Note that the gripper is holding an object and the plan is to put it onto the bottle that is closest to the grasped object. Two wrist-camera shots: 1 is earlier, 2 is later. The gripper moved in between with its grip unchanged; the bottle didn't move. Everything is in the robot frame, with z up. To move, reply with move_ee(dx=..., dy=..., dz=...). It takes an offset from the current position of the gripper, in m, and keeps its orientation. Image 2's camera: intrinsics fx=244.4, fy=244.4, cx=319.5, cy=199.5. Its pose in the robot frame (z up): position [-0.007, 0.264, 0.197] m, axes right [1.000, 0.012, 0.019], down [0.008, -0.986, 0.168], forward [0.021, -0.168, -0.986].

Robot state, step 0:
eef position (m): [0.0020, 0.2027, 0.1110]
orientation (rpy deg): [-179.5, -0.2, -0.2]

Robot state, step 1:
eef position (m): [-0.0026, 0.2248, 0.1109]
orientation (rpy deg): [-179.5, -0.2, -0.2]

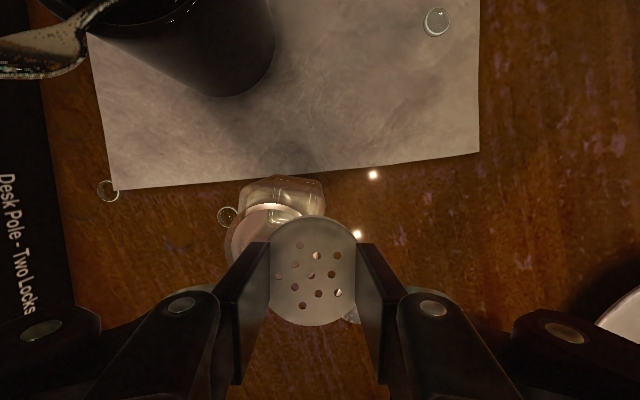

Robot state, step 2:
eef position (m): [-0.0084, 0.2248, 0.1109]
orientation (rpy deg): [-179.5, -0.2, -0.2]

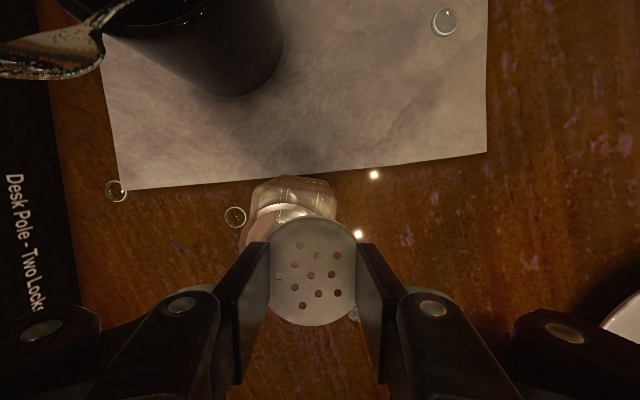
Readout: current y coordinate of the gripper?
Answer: 0.2248 m
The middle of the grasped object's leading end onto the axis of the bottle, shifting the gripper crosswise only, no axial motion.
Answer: move_ee(dx=-0.0108, dy=0.0058, dz=0.0000)
